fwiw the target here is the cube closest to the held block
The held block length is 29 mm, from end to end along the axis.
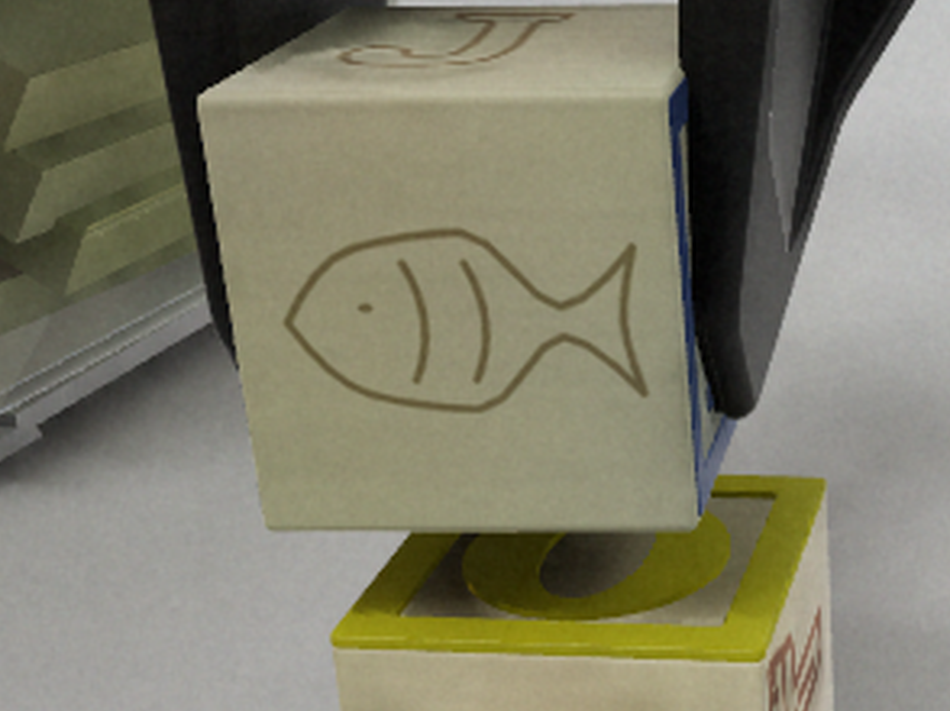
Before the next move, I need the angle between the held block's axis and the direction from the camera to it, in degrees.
68

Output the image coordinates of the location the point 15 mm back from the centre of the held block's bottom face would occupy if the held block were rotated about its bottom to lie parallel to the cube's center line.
(513, 249)

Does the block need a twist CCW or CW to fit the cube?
It needs a 2° twist CW.

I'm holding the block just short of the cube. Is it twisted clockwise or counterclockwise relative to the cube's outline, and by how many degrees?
Counterclockwise, 2 degrees.

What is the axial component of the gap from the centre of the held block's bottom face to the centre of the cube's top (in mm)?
7

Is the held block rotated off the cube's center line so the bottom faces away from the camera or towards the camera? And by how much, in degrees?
0°

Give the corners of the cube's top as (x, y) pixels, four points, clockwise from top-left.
(461, 465), (829, 475), (764, 652), (323, 636)

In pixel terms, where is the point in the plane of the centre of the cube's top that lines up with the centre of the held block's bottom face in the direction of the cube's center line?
(539, 537)

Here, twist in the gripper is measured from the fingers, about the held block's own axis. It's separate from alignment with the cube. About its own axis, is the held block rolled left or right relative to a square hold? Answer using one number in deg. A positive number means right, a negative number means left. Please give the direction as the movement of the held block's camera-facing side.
0

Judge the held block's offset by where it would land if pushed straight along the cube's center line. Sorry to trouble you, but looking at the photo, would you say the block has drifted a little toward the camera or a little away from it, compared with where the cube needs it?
away

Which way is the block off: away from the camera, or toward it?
away

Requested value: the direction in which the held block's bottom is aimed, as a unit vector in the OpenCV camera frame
[0.02, 0.93, 0.37]

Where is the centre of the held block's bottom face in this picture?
(531, 449)

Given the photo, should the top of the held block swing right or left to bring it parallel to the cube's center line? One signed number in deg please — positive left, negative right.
-1

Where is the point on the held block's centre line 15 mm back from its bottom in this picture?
(510, 249)

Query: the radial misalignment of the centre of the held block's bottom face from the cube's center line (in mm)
5
